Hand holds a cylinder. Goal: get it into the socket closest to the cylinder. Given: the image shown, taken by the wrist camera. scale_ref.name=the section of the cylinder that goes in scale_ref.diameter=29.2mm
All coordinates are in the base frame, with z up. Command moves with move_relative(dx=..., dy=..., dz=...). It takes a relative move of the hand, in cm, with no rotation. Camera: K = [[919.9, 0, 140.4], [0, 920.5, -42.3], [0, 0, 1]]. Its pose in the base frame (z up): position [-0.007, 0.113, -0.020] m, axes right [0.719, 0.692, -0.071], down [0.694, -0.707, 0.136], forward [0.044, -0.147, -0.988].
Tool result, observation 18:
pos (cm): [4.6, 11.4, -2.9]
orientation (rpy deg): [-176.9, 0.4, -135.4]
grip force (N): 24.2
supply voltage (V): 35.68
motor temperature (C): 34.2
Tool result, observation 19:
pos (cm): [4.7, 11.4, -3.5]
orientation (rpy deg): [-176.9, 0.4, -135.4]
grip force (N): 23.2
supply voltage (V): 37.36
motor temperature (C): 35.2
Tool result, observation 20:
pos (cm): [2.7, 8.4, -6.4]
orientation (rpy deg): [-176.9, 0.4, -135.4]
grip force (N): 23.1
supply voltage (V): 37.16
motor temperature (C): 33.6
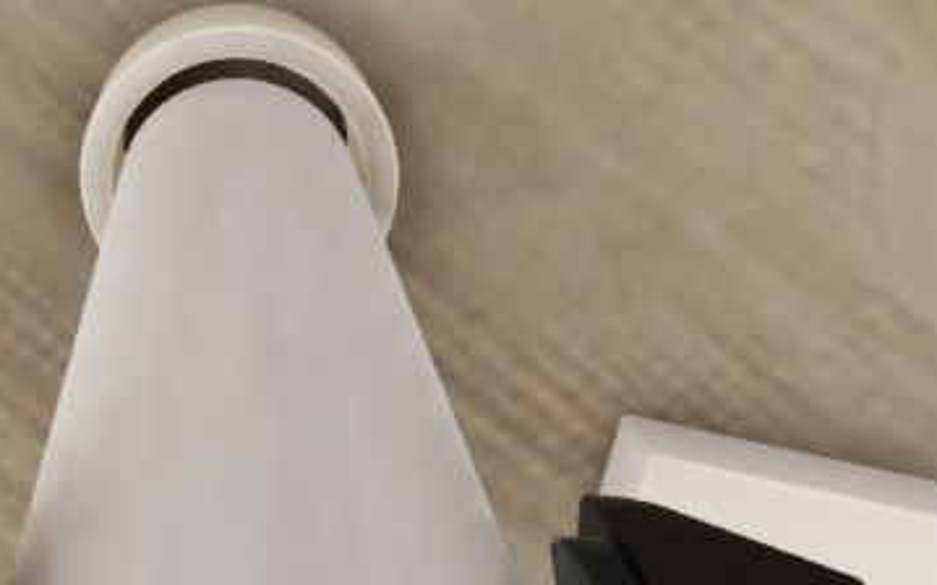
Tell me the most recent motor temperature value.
33.6 C
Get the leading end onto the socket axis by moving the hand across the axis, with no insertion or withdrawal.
move_relative(dx=0.0, dy=0.0, dz=0.0)
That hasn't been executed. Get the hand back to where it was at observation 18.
move_relative(dx=1.9, dy=3.0, dz=3.5)
